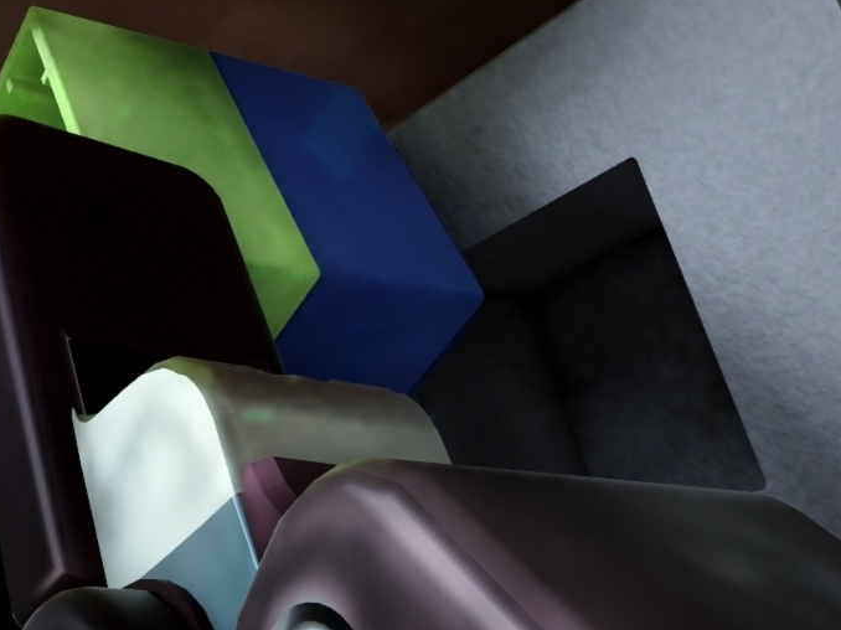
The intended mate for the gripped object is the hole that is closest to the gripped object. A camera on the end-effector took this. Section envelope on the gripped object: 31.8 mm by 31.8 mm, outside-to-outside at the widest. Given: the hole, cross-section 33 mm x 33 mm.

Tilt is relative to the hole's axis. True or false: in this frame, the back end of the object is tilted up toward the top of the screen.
True

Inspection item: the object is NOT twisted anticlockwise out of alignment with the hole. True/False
False

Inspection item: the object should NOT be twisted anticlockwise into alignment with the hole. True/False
True

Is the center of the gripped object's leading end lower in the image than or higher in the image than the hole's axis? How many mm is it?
8.5 mm higher

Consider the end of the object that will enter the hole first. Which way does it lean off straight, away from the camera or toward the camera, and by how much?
Toward the camera, 8°

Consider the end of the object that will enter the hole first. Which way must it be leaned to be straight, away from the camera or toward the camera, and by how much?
Away from the camera, 8°

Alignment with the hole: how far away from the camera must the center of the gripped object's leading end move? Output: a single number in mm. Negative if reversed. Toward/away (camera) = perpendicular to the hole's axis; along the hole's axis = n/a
-19.8

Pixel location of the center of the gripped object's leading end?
[370, 296]

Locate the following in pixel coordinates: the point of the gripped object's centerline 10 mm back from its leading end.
[297, 286]

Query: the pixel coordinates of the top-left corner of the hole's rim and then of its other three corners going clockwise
[393, 290], [634, 154], [768, 487], [485, 578]

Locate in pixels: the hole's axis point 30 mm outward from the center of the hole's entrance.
[353, 386]

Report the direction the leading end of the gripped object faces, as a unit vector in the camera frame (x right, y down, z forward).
[0.82, 0.12, 0.56]

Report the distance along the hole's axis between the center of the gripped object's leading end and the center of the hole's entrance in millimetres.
5.7 mm

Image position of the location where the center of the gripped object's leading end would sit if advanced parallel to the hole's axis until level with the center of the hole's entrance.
[404, 297]
